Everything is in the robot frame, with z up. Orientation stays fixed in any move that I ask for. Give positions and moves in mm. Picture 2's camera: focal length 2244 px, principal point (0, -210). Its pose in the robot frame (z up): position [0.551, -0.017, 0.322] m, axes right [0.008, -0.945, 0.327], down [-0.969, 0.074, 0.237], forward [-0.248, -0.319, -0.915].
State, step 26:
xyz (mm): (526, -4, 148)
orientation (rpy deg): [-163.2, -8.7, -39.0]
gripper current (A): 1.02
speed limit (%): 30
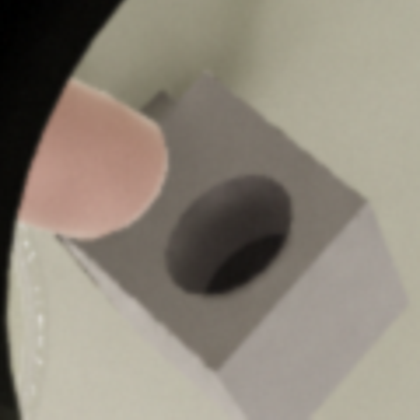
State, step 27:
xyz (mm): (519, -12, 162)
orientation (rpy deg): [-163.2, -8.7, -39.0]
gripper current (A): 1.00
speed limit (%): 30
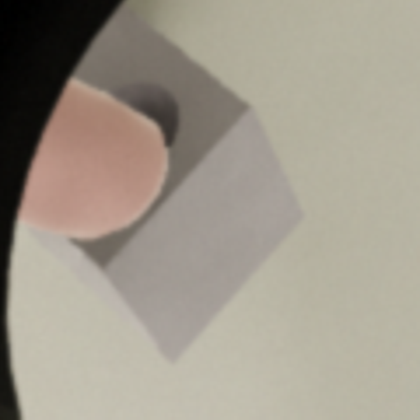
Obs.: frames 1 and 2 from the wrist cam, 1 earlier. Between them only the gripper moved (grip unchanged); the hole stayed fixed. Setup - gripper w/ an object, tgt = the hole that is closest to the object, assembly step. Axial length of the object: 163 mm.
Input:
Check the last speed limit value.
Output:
30%

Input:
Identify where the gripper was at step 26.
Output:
(526, -4, 148)
